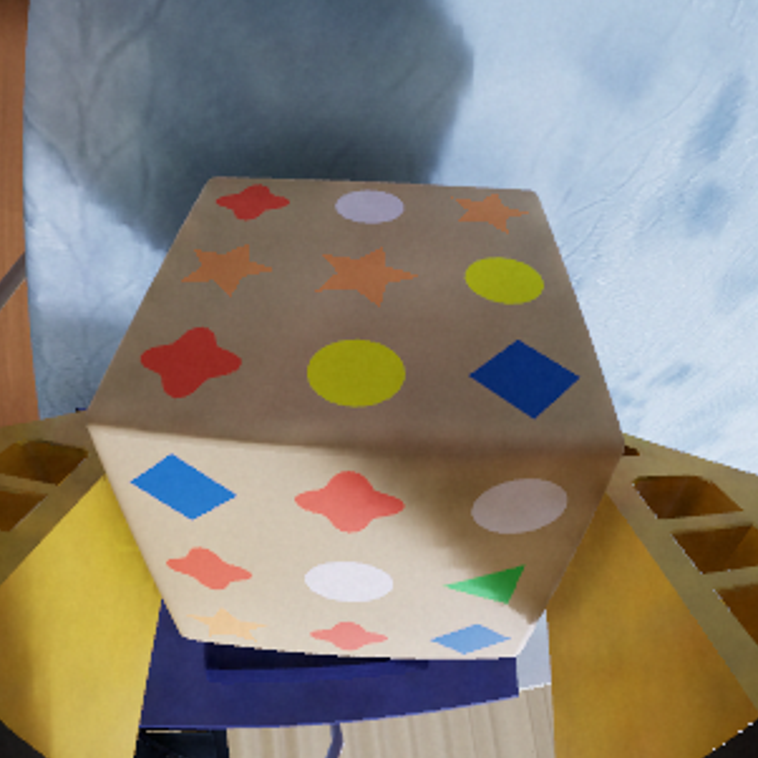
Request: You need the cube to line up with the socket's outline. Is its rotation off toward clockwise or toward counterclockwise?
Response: It's off toward clockwise.

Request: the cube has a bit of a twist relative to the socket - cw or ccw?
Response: cw

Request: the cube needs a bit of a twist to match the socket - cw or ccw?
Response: ccw

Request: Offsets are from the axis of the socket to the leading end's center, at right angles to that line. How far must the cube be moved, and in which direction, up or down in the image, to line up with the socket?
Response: 7 mm down

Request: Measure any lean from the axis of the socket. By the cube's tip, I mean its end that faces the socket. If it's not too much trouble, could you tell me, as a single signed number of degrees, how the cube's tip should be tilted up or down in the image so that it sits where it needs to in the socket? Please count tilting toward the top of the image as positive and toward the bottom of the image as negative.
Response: +26°

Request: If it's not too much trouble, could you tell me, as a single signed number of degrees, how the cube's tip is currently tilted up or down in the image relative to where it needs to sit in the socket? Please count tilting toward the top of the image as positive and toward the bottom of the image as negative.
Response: -26°

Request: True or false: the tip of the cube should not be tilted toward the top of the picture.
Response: False

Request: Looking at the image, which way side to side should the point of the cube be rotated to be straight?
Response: Left

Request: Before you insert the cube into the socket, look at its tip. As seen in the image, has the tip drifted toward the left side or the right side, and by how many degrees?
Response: The right side, 13 degrees

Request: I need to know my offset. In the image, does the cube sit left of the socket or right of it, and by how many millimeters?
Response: Left of it, 4 mm

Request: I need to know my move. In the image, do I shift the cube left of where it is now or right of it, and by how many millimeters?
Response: Right of it, 4 mm
